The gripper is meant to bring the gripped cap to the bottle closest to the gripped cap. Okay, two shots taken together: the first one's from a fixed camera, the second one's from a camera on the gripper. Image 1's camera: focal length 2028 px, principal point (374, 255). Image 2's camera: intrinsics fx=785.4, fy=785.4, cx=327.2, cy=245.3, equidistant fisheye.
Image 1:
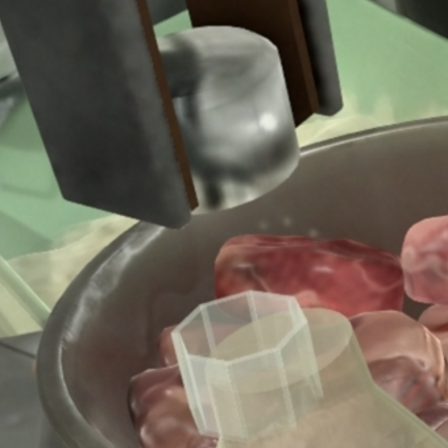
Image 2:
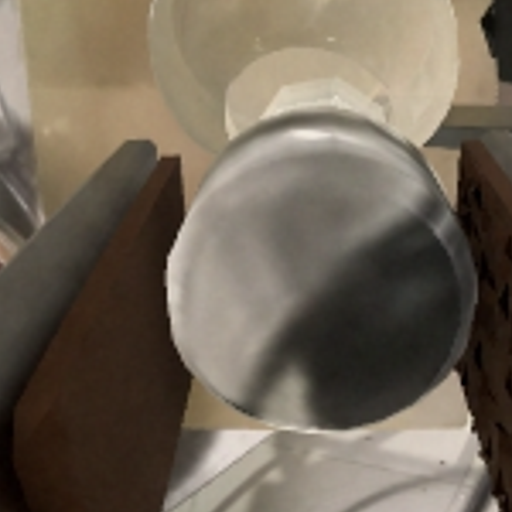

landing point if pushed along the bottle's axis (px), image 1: (250, 332)

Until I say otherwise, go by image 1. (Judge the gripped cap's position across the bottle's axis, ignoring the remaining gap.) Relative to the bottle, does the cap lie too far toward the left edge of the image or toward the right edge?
It lies too far toward the right edge.

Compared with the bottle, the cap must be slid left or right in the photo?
Left
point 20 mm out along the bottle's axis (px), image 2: (318, 220)
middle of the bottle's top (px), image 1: (238, 326)
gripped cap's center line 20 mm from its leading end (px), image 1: (185, 61)
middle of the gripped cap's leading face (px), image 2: (320, 233)
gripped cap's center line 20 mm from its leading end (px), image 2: (321, 316)
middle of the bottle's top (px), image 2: (320, 173)
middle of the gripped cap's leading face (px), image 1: (212, 169)
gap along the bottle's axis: 33 mm

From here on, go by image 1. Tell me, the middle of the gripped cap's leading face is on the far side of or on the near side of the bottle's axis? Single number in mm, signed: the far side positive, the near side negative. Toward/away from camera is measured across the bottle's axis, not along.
-3

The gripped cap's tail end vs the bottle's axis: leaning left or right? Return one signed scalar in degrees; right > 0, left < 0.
-1
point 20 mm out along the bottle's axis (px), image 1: (215, 229)
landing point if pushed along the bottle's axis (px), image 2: (323, 152)
